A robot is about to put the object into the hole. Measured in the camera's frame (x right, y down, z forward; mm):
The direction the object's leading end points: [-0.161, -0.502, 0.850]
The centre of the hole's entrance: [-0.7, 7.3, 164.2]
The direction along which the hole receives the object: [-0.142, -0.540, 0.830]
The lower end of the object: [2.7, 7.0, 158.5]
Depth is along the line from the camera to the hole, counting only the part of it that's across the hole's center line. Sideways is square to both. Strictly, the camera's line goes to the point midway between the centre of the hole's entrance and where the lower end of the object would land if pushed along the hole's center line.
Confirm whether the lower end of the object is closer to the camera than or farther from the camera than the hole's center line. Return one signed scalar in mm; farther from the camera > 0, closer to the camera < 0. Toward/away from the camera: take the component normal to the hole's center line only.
-3
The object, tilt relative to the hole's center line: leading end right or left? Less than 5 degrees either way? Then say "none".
none
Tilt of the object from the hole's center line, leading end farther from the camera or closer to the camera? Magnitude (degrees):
2.1 degrees farther
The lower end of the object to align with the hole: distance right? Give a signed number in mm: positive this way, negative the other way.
-3
